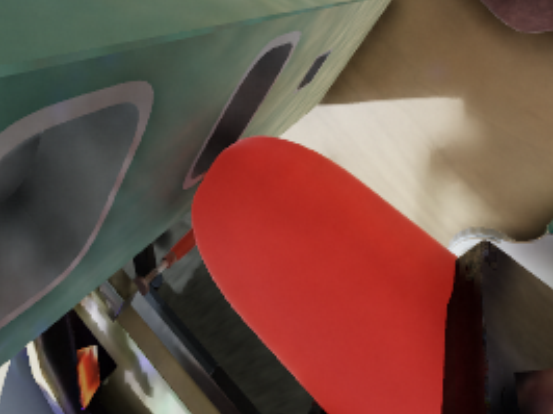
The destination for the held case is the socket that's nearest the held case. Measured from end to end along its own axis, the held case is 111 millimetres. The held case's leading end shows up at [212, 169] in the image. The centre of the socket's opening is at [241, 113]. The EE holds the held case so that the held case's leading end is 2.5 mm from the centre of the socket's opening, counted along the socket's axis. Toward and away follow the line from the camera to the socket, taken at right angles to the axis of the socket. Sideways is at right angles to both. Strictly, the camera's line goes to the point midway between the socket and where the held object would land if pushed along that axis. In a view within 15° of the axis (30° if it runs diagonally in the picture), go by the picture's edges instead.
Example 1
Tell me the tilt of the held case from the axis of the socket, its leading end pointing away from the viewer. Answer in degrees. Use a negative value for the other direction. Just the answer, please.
-1
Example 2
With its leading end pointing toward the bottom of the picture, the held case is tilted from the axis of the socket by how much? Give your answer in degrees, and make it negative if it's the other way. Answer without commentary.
1
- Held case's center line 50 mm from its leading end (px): [407, 352]
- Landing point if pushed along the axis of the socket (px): [205, 162]
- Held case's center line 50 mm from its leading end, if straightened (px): [406, 357]
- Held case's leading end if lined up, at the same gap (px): [249, 120]
